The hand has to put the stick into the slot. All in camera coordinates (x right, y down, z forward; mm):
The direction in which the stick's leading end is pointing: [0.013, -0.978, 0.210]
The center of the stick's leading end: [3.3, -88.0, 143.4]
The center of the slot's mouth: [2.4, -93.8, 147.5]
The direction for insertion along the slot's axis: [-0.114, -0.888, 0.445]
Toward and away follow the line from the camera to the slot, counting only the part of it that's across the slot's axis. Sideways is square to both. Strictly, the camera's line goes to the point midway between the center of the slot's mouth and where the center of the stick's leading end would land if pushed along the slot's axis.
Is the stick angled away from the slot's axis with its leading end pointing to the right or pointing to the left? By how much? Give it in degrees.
Right, 10.0 deg
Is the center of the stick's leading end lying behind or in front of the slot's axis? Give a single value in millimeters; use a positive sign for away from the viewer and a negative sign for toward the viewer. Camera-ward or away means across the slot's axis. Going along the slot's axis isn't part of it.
-1
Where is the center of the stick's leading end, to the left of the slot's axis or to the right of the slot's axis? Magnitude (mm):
0 mm
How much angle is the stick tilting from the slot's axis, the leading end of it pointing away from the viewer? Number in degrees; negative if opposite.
-12.8
